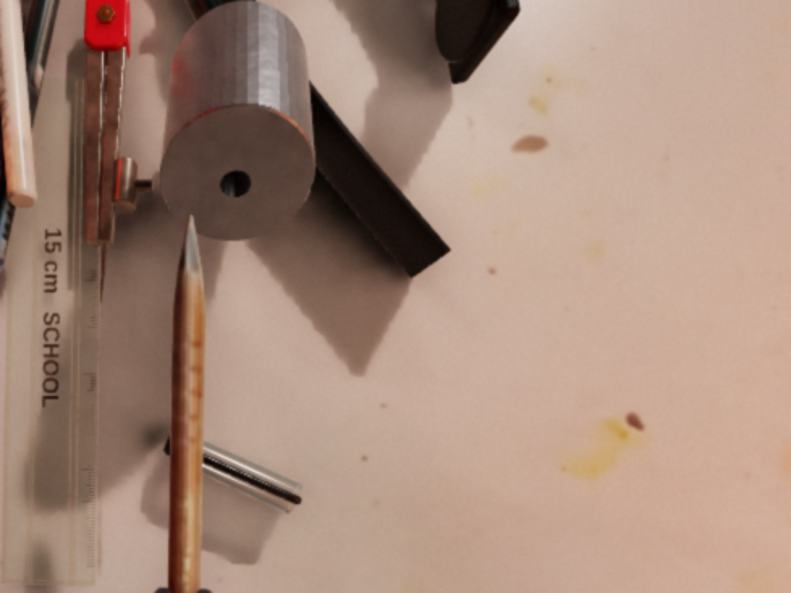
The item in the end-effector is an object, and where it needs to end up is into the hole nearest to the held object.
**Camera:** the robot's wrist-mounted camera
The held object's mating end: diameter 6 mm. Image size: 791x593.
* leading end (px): (190, 215)
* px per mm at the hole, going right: 4.3
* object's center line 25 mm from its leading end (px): (188, 333)
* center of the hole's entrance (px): (235, 184)
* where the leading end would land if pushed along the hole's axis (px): (194, 166)
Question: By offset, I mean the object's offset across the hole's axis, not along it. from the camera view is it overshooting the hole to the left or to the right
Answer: to the left
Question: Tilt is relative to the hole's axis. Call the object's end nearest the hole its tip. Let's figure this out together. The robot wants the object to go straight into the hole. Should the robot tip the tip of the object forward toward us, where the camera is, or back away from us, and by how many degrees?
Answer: Back away from us, 26 degrees.
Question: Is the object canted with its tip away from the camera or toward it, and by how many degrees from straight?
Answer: Tip toward the camera, 26°
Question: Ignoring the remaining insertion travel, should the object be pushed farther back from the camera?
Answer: Yes.
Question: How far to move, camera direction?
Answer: 4.6 mm away from the camera.
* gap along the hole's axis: 15.1 mm
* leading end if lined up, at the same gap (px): (234, 233)
